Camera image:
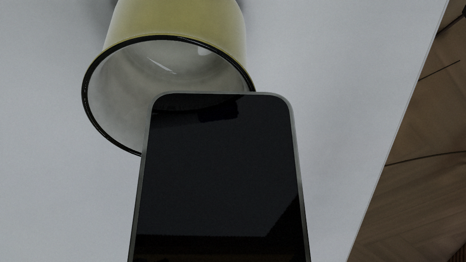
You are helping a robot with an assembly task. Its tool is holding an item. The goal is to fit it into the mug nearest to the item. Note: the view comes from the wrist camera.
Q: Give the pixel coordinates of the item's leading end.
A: [221, 95]
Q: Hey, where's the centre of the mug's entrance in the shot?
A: [170, 109]
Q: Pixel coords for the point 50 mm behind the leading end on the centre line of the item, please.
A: [220, 178]
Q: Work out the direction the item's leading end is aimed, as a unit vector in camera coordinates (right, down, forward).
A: [-0.01, -0.82, 0.57]
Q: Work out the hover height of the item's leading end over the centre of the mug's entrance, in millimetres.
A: 1.6 mm
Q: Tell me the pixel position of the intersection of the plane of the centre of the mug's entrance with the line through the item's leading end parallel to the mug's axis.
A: [221, 93]
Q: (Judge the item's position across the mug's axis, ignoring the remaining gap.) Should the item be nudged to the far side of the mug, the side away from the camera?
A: Yes
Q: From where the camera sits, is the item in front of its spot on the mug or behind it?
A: in front
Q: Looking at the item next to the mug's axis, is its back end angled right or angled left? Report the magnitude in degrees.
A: Right, 0.6°
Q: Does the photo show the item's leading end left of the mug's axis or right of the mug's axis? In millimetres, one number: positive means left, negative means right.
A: -26.9
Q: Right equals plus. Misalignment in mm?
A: 26.9 mm
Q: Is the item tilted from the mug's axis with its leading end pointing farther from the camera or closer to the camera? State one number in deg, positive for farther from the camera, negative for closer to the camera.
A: -7.9
